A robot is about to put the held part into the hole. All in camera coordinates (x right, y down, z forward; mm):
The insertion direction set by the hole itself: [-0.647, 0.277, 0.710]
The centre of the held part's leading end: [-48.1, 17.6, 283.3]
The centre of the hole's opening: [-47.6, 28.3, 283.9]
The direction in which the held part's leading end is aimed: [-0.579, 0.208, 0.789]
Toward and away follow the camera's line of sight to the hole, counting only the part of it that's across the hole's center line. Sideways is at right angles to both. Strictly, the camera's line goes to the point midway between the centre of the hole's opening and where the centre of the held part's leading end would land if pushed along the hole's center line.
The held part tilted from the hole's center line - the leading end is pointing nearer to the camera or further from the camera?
further
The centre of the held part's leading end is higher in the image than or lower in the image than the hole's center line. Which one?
higher
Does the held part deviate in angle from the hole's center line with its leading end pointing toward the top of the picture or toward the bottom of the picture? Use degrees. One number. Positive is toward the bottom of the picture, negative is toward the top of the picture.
-2
